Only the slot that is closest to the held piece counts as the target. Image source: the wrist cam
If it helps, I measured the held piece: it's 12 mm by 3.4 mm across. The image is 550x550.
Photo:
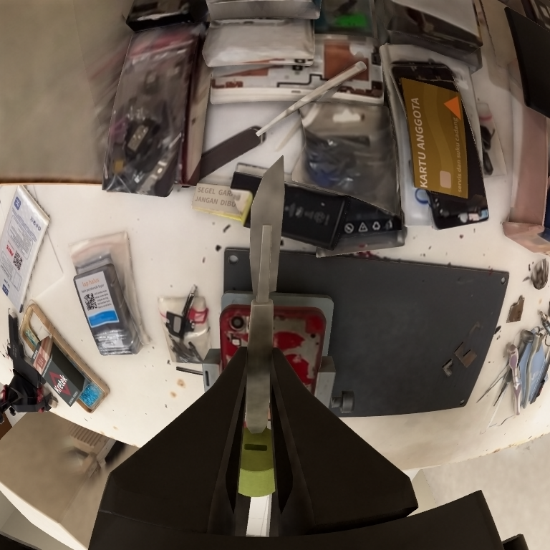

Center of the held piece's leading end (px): (256,431)
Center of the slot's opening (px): (255,447)
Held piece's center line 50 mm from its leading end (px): (258,387)
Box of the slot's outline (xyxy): [243, 443, 267, 451]
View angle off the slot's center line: 39°
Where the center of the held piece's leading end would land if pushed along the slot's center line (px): (256,435)
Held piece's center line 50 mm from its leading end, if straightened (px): (258,363)
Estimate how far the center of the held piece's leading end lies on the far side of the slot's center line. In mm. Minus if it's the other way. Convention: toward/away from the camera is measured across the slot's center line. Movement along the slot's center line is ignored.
9.5
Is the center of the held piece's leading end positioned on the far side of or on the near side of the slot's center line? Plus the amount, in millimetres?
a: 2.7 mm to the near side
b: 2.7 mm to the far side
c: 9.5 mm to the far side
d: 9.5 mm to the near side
c
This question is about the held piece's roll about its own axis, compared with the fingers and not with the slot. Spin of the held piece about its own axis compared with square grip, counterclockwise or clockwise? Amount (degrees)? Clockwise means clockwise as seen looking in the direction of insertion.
Counterclockwise, 7°
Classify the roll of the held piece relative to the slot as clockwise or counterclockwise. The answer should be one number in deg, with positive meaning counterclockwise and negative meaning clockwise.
11
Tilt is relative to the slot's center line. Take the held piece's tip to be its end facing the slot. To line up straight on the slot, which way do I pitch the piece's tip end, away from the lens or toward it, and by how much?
Toward the lens, 18°
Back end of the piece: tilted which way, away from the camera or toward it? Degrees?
Toward the camera, 18°
